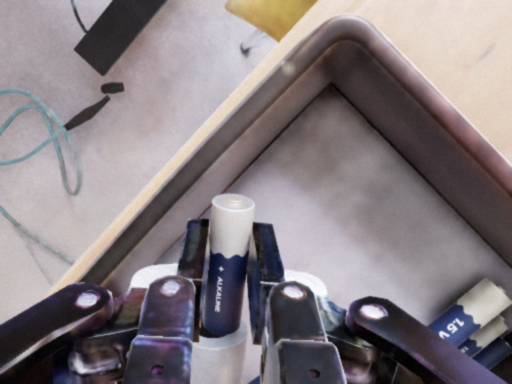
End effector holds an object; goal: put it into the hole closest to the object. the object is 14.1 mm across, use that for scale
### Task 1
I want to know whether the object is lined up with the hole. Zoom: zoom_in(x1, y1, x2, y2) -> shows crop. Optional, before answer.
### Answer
zoom_in(110, 150, 310, 350)
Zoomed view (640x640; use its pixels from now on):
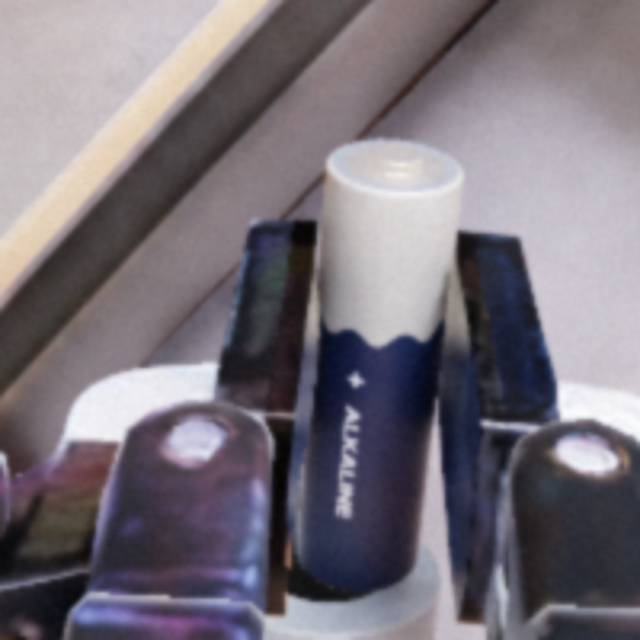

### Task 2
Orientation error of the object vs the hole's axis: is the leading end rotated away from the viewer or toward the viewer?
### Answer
away

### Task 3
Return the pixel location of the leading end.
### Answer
(357, 552)

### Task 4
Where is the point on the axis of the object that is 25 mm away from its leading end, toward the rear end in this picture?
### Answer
(375, 367)

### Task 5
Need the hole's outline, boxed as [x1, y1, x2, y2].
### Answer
[260, 533, 390, 602]

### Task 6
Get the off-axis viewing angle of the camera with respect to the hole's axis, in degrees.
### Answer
60

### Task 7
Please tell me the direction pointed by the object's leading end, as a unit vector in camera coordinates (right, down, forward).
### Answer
[-0.11, 0.92, 0.37]

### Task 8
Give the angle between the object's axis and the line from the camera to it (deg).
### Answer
51

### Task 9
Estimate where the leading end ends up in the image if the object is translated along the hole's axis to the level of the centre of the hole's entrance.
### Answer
(356, 567)

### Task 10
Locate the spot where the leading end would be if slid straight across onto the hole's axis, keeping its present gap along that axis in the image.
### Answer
(326, 551)
